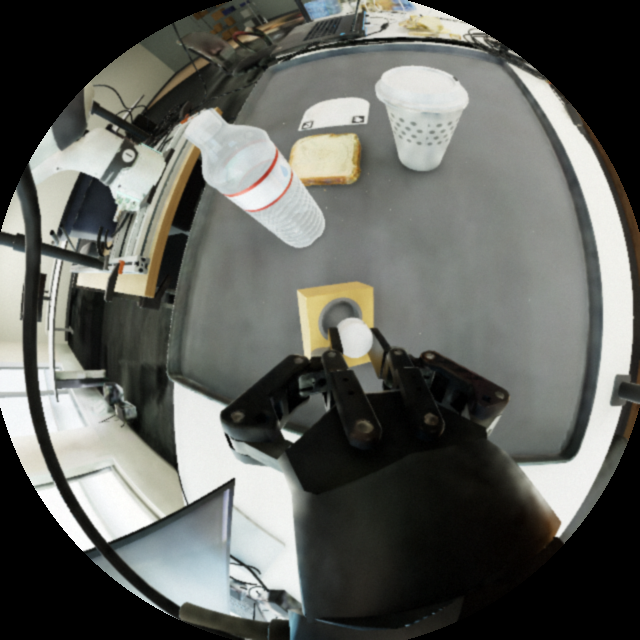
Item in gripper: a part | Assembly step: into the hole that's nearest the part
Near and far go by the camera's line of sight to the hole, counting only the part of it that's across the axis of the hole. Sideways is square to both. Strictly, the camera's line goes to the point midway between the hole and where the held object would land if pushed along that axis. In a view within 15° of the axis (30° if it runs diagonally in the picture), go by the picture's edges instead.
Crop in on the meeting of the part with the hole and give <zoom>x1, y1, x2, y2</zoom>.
<zoom>290, 280, 390, 380</zoom>
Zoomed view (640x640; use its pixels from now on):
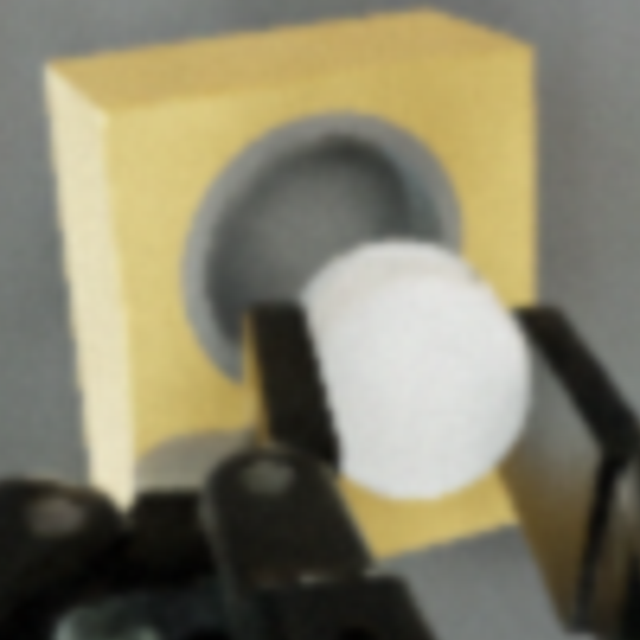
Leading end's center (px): (395, 352)
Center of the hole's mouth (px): (327, 261)
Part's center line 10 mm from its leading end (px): (411, 376)
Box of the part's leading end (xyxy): [280, 240, 505, 461]
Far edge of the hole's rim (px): (409, 330)
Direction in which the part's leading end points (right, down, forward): [-0.05, -0.20, 0.98]
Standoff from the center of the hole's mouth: 14.4 mm
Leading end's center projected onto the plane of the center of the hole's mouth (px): (347, 311)

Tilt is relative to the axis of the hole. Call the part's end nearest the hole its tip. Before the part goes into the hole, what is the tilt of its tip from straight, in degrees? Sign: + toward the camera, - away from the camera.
-16°

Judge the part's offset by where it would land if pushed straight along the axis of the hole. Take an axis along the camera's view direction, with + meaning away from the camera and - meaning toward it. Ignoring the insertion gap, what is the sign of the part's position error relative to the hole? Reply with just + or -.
+

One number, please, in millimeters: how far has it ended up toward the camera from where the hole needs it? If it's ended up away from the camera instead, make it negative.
-6.9 mm

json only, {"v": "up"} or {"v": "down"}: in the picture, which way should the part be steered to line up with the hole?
{"v": "up"}

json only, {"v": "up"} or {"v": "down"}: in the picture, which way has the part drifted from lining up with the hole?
{"v": "down"}

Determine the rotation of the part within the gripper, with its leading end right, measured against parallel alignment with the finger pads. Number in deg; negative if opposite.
-1
